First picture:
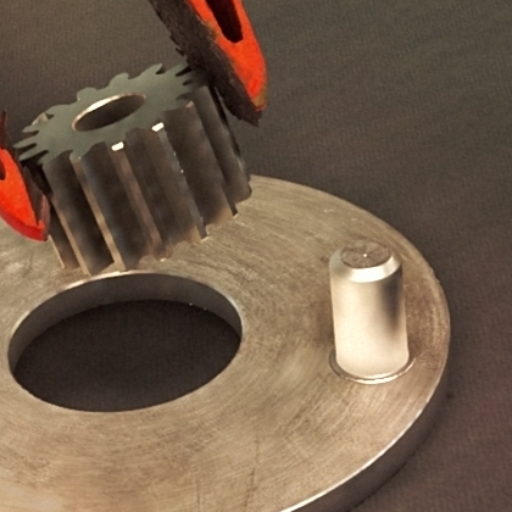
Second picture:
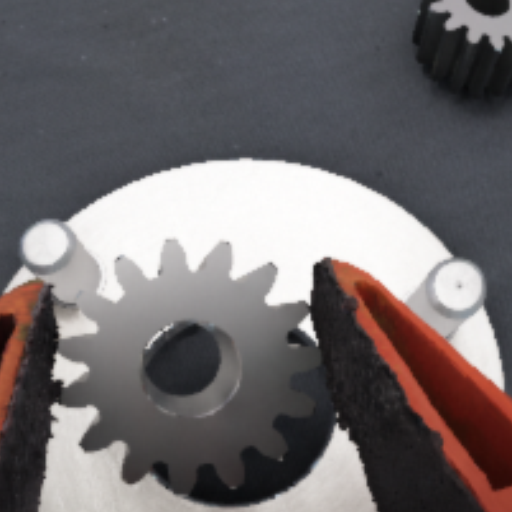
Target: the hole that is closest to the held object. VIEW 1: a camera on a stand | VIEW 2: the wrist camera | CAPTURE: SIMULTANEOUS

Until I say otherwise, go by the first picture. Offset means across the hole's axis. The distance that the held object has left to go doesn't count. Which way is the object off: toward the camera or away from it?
Toward the camera, 4 mm.

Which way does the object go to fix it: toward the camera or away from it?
Away from the camera, 4 mm.

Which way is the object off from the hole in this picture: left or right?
right

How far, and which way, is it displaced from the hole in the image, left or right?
10 mm right

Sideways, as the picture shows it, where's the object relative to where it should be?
Too far right

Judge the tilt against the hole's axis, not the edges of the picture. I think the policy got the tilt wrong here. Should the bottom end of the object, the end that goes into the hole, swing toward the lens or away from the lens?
away

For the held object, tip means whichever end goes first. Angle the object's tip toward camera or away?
away

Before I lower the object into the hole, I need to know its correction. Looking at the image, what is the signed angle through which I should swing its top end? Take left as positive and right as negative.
-14°
